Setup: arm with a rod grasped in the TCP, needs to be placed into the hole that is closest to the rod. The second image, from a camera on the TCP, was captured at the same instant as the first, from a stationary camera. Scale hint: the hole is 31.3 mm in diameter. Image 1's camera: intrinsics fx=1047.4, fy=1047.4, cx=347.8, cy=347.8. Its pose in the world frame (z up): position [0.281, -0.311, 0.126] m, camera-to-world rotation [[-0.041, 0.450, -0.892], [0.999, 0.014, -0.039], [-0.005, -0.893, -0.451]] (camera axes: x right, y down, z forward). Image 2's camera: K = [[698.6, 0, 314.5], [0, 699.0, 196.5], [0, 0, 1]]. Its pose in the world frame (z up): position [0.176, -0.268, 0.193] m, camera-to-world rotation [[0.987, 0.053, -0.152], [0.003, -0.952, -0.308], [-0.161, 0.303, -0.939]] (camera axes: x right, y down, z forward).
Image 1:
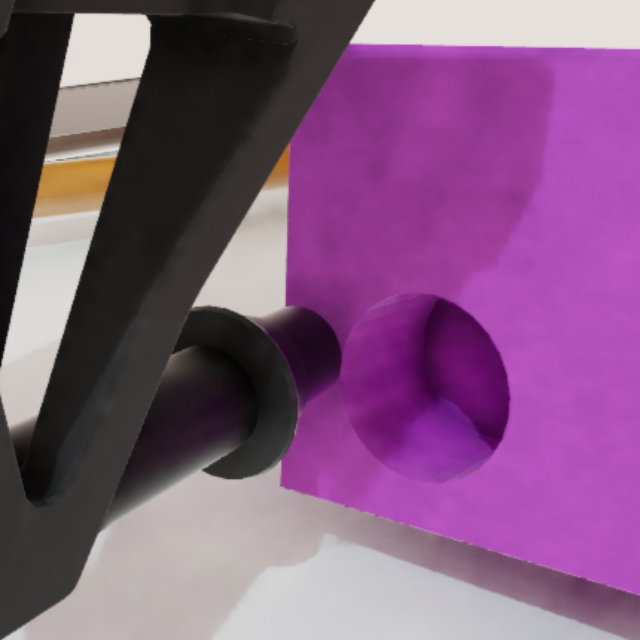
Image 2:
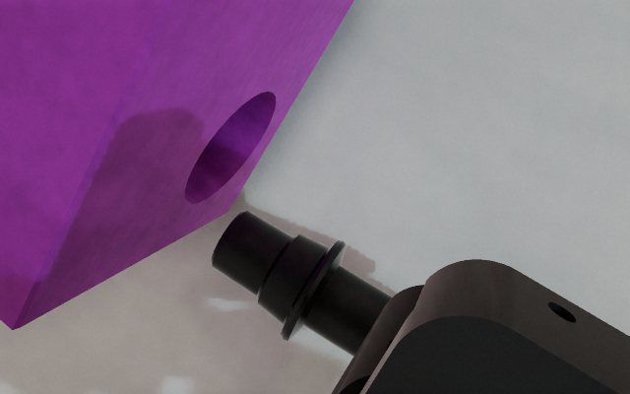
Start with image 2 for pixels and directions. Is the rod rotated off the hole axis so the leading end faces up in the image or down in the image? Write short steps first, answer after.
Leading end at (228, 237)
30 mm back along its center line: (342, 307)
If it were straight, that would be at (333, 321)
The difference has a component of 16.5 px up in the image
At about 4.59 px/mm, that's 16.5 / 4.59 = 3.6 mm
Its tail end leans asin(3.6 / 30) = 7° that way, so its leading end points down in the image
Answer: down
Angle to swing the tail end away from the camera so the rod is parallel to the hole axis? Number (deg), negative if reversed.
-1
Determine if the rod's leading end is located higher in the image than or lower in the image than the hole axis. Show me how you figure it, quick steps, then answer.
Leading end at (228, 237), hole at (231, 148)
Gap along the axis ≈ 11.6 mm
Pushed straight in, it lands at (189, 206)
Its miss has a component of 71.5 px down in the image
Scale that way ≈ 4.41 px/mm
Offset = 71.5 / 4.41 = 16.2 mm
Answer: lower
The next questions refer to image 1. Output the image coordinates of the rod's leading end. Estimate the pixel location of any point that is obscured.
(302, 351)
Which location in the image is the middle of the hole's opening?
(420, 389)
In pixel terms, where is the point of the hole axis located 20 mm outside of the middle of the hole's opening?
(351, 418)
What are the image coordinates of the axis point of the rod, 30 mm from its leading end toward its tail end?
(188, 410)
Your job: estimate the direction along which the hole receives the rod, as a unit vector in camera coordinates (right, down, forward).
[0.56, -0.18, 0.81]
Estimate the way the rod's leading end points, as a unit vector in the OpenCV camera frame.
[0.47, -0.26, 0.84]
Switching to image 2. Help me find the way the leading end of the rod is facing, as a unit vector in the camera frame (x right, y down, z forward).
[-0.85, -0.50, 0.14]
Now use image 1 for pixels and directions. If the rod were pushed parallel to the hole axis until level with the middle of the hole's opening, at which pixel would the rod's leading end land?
(343, 338)
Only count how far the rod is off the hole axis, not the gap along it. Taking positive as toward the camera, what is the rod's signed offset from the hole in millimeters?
-11.0 mm
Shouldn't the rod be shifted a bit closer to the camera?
Yes
